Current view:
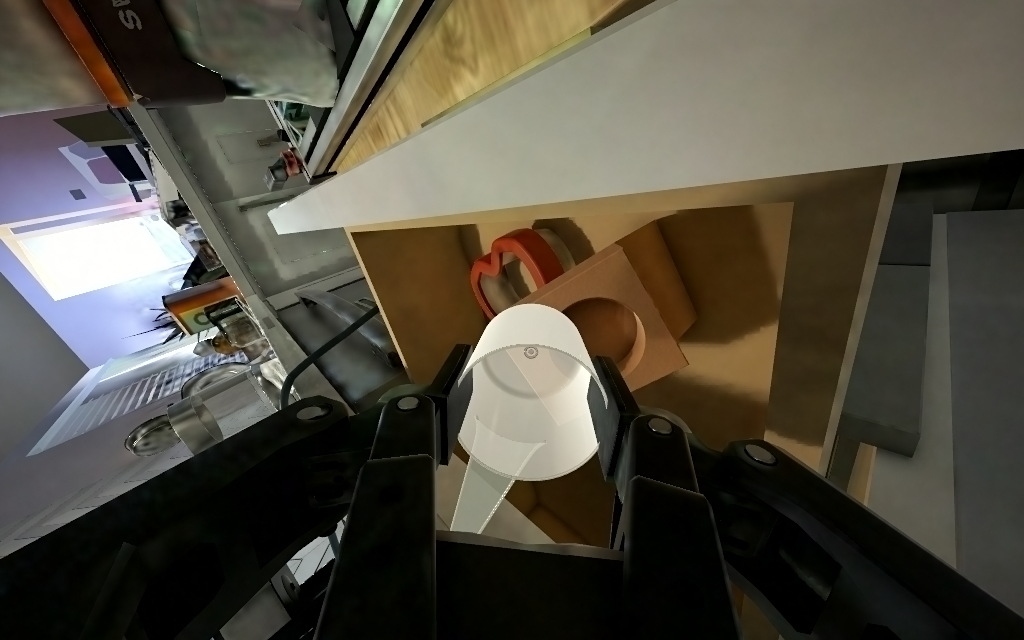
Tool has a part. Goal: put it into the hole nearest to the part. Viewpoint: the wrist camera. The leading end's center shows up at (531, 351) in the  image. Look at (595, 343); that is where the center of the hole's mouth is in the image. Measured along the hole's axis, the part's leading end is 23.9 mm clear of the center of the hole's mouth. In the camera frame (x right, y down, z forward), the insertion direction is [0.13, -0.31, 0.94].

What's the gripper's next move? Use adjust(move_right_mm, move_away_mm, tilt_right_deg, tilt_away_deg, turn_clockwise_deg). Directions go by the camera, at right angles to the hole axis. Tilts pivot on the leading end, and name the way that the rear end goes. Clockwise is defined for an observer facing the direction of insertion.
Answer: adjust(29.9, 7.6, -3, -1, 0)
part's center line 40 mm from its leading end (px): (529, 401)
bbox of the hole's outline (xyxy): [548, 297, 645, 385]
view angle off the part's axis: 24°
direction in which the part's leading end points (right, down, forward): [0.07, -0.31, 0.95]
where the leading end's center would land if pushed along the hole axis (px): (534, 332)
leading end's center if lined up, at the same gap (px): (601, 364)
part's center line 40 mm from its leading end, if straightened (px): (521, 400)
